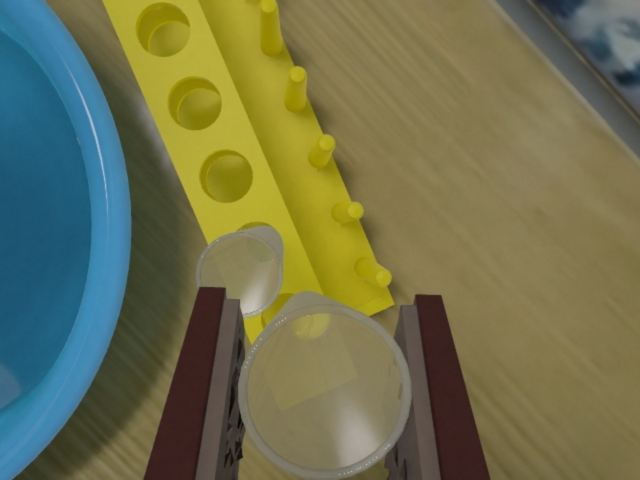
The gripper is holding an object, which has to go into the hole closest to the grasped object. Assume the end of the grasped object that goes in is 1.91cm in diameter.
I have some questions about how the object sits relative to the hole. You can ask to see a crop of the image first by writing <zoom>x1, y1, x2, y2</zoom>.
<zoom>220, 240, 380, 400</zoom>
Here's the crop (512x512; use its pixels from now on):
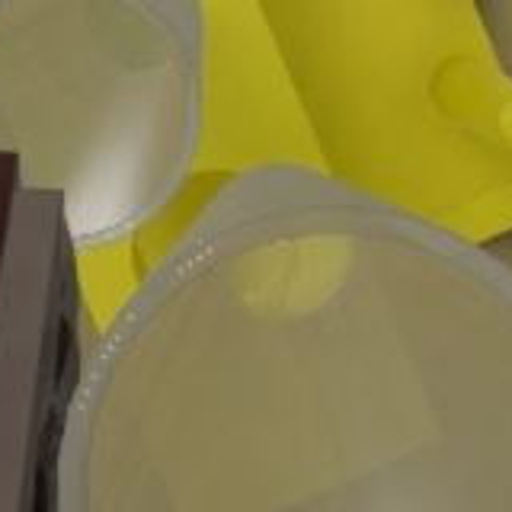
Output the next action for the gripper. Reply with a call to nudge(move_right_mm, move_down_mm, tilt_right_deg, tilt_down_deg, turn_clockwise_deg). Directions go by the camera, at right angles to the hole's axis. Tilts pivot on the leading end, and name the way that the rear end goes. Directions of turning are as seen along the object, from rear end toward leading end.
nudge(-8.1, 2.3, 1, 5, 0)
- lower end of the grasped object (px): [280, 239]
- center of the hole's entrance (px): [216, 254]
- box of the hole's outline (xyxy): [131, 170, 300, 338]
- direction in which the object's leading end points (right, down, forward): [-0.03, 0.07, 1.00]
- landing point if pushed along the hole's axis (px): [279, 236]
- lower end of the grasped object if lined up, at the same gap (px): [216, 257]
